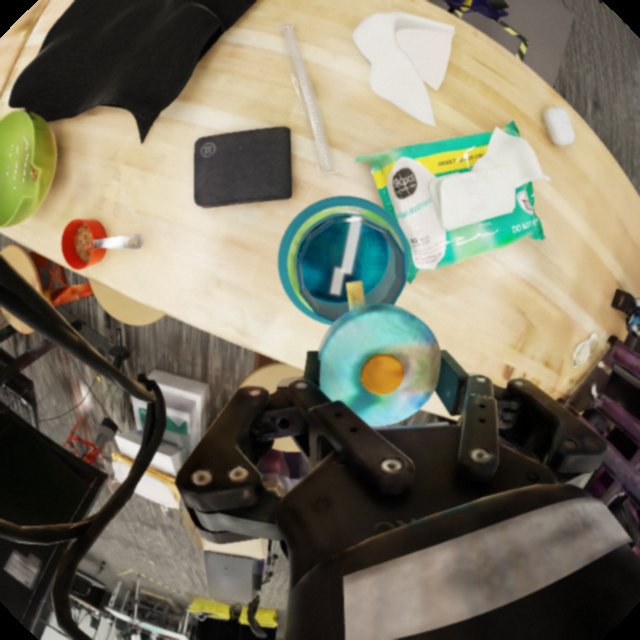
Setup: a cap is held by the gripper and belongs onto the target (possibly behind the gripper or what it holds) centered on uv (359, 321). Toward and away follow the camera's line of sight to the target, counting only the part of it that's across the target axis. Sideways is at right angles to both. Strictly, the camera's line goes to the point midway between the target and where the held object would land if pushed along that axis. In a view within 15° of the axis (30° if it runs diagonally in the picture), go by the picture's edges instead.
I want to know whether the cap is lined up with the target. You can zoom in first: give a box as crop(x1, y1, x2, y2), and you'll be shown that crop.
crop(290, 200, 530, 440)
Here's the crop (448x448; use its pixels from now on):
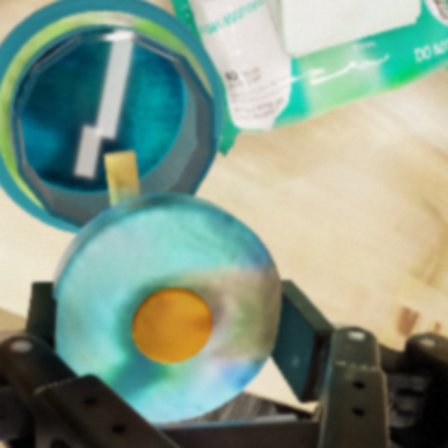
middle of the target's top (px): [130, 226]
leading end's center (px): [161, 303]
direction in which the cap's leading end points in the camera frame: [0.01, -0.21, 0.98]
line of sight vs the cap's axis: 23°
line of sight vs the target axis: 22°
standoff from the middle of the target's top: 0.0065 m
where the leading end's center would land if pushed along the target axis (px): [157, 293]
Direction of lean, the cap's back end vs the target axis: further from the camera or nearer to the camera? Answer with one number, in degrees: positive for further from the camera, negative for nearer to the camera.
-7
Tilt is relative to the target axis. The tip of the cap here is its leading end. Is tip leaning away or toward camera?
away
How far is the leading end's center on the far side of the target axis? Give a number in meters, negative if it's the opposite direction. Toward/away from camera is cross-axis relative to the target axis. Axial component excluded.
0.0250
